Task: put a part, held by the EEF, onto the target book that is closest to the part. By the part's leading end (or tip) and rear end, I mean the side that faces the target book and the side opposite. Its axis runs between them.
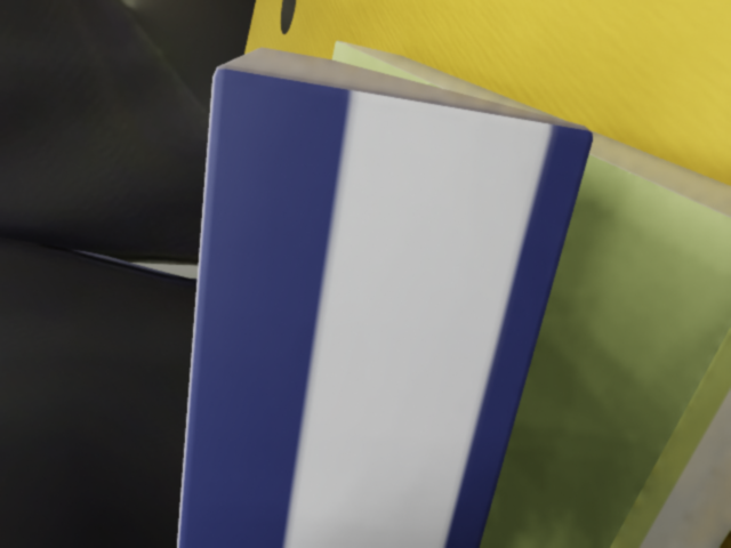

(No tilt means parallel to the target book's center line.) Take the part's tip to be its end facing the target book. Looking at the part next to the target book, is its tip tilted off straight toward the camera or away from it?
Its tip is tilted off toward the camera.
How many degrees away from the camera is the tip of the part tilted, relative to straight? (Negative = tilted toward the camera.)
-12.5°
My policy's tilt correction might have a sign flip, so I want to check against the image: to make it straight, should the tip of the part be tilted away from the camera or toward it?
The tip should be tilted away from the camera.
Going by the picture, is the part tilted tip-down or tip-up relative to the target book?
tip-down
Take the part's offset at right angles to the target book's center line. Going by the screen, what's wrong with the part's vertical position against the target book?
It's low
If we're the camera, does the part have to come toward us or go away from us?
away from us
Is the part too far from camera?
No
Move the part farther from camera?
Yes
